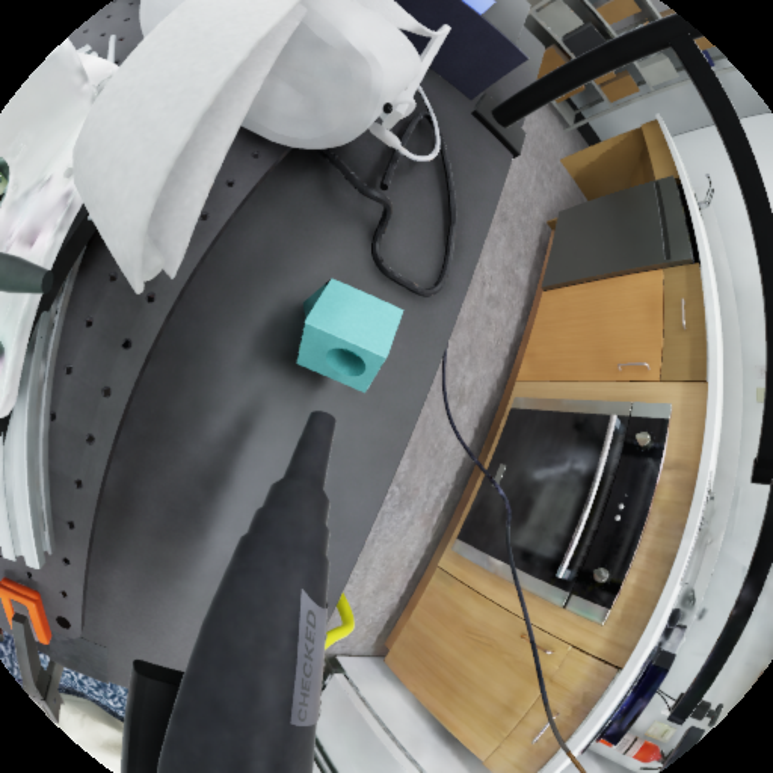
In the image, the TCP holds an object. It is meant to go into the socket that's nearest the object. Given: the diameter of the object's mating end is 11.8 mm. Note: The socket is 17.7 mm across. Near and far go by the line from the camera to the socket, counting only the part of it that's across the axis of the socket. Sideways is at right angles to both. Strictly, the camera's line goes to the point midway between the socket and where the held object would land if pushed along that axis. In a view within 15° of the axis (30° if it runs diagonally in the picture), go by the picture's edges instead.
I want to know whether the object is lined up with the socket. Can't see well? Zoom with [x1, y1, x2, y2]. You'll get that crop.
[230, 260, 480, 510]
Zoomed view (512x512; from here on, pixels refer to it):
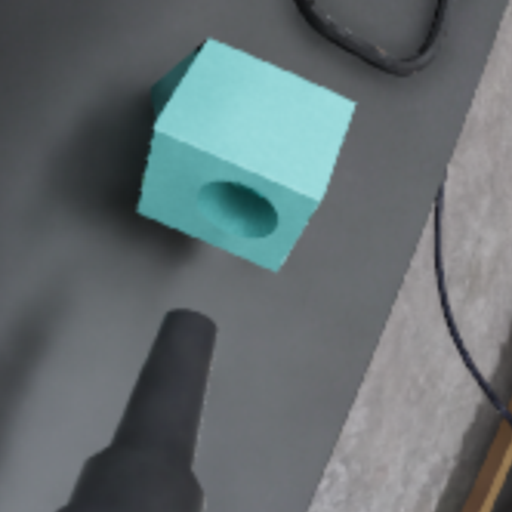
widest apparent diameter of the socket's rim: 87 px
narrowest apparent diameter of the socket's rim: 50 px
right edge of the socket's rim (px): (277, 228)
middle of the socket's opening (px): (236, 210)
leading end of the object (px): (190, 325)
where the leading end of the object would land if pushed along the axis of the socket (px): (243, 200)
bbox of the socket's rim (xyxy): [196, 180, 278, 238]
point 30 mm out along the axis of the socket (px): (182, 337)
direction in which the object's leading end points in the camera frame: [0.14, -0.77, 0.62]
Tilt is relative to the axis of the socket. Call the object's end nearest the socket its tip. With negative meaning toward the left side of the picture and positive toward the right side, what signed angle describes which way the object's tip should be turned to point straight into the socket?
+5°
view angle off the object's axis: 60°
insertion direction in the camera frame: [0.26, -0.79, 0.55]
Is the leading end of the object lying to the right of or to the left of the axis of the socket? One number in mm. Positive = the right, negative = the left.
0
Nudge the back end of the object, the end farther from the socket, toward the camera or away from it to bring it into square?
Away from it
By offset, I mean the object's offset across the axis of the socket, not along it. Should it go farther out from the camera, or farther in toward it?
Farther out from the camera, 4 mm.
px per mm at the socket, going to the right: 5.0
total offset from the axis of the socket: 4 mm
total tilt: 8°
